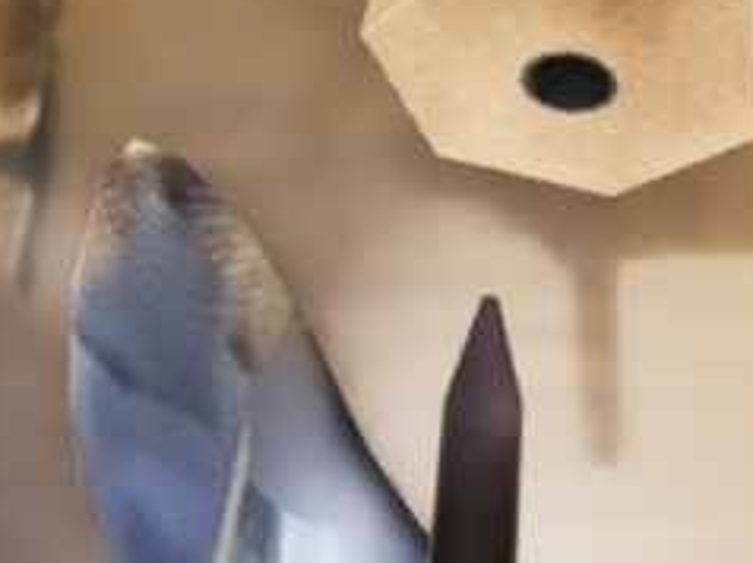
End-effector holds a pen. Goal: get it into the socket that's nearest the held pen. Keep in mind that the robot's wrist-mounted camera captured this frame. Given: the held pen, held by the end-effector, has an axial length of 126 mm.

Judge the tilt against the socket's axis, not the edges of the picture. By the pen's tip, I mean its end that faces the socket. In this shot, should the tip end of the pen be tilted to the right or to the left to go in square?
It should be tilted to the right.
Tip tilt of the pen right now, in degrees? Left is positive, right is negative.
+4.2°
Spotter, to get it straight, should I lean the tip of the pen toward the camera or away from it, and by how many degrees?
Away from the camera, 3.3°
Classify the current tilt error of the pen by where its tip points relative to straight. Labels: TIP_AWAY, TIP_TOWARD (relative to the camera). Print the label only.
TIP_TOWARD
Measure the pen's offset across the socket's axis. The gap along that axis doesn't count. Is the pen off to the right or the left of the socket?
It's off to the left.
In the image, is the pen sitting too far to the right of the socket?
No
